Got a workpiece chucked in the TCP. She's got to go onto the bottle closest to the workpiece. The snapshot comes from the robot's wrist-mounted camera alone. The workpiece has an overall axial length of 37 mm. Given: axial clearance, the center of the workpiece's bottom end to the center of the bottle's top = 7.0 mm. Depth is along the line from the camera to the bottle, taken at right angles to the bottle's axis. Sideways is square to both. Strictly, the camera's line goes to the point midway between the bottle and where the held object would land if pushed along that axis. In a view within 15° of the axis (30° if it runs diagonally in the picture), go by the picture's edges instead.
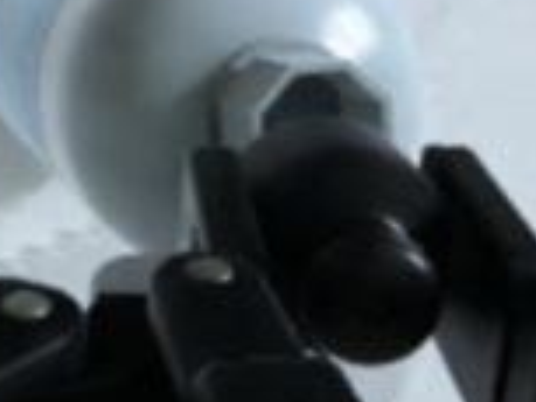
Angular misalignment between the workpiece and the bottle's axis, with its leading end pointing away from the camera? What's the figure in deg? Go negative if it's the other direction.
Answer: 7
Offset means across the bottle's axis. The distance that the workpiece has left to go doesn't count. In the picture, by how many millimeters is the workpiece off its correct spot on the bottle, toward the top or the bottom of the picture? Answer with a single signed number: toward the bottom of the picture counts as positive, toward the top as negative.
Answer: +10 mm
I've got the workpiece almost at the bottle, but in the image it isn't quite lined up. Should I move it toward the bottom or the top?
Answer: top
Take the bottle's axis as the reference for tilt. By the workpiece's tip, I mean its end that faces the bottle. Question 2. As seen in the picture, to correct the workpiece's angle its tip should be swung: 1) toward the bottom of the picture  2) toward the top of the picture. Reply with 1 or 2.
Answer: 1
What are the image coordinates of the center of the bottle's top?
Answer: (323, 134)
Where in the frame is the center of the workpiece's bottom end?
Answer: (316, 208)
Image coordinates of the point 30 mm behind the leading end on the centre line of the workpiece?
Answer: (364, 287)
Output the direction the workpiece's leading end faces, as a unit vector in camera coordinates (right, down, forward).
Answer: [0.02, -0.23, 0.97]
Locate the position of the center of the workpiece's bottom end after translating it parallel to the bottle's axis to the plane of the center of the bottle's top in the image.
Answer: (299, 199)
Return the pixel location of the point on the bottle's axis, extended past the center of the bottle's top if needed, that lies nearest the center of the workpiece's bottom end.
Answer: (341, 141)
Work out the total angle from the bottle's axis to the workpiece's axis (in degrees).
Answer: 12 degrees
